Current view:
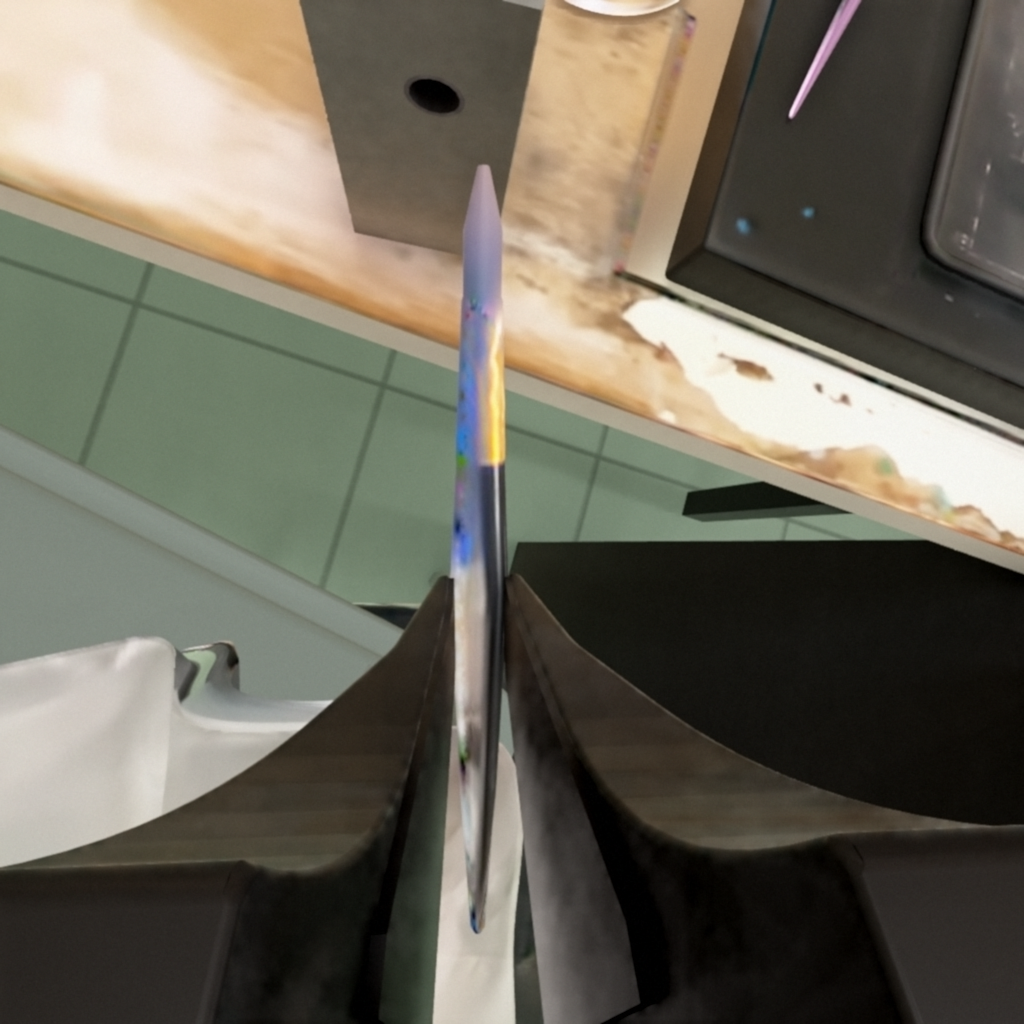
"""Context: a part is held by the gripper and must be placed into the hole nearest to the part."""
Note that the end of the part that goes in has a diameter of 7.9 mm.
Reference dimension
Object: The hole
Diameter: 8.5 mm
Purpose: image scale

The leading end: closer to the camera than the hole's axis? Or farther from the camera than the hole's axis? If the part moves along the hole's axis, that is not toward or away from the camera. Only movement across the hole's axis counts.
Farther
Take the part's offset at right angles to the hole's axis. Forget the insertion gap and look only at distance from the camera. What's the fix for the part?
Move it toward the camera.
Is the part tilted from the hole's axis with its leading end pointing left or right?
Left
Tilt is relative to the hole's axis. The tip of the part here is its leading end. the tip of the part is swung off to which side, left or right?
left
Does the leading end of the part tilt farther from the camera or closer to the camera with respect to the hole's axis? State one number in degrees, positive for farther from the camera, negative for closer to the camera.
-13.5
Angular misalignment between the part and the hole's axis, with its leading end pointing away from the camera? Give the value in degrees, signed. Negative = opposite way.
-13.5
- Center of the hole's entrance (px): (434,96)
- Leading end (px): (483,166)
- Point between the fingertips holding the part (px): (476,589)
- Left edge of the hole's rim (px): (408,89)
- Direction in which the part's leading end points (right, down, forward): [0.02, -0.98, -0.18]
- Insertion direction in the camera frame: [0.17, -0.98, 0.08]
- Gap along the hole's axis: 8.6 mm
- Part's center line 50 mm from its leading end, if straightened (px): (429,456)
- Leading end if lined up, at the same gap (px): (424,145)
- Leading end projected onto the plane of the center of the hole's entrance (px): (492,118)
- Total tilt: 17.4°
